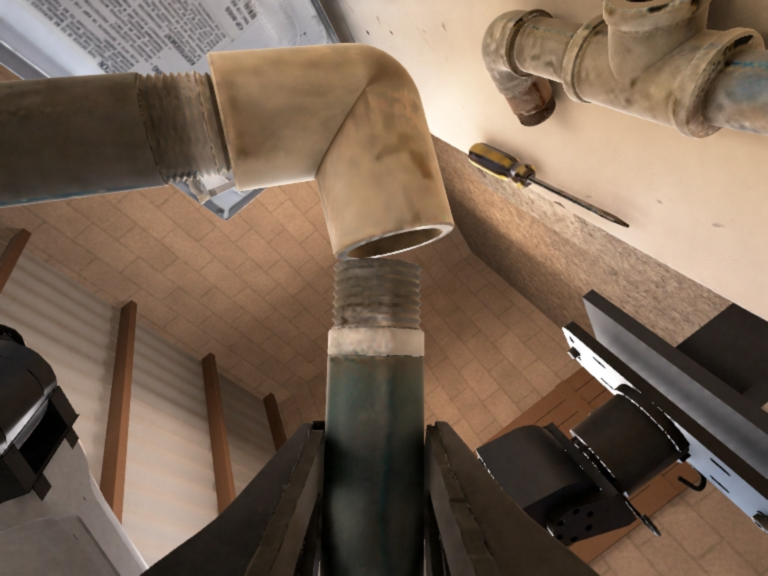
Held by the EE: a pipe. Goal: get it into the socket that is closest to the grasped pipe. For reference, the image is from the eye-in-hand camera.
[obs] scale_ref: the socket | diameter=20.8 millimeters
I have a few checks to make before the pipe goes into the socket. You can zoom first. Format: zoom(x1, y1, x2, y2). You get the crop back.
zoom(190, 130, 600, 540)
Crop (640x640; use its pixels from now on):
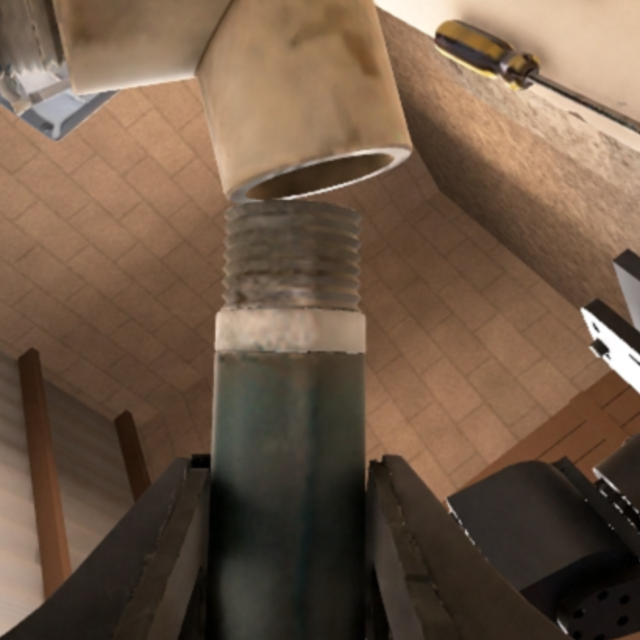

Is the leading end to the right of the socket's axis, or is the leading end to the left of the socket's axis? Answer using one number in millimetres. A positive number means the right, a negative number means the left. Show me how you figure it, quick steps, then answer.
Leading end at (293, 214), socket at (319, 178)
Gap along the axis ≈ 3.9 mm
Pushed straight in, it lands at (286, 189)
Its miss has a component of 34.7 px to the left
Scale that way ≈ 6.91 px/mm
Offset = 34.7 / 6.91 = 5.0 mm
Answer: -5.0

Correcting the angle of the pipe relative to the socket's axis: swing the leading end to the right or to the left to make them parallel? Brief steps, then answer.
Leading end at (293, 214)
50 mm back along its center line: (286, 579)
If it were straight, that would be at (378, 558)
The difference has a component of 91.5 px to the left
At about 7.28 px/mm, that's 91.5 / 7.28 = 12.6 mm
Its back end leans asin(12.6 / 50) = 15° that way, so its leading end points to the right
Answer: Left

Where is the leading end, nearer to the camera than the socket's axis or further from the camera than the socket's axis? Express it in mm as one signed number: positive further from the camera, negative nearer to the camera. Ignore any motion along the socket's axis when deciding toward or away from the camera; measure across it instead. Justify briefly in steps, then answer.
Leading end at (293, 214), socket at (319, 178)
Gap along the axis ≈ 3.9 mm
Pushed straight in, it lands at (286, 189)
Its miss has a component of 2.9 px further from the camera
Scale that way ≈ 1.17 px/mm
Offset = 2.9 / 1.17 = 2.5 mm
Answer: 2.5

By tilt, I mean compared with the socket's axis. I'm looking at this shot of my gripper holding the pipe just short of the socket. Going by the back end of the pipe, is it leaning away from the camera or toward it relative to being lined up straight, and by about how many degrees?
Toward the camera, 6°
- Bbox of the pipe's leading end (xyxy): [224, 198, 361, 228]
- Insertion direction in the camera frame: [-0.24, -0.97, 0.08]
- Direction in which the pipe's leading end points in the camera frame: [0.02, -0.99, 0.17]
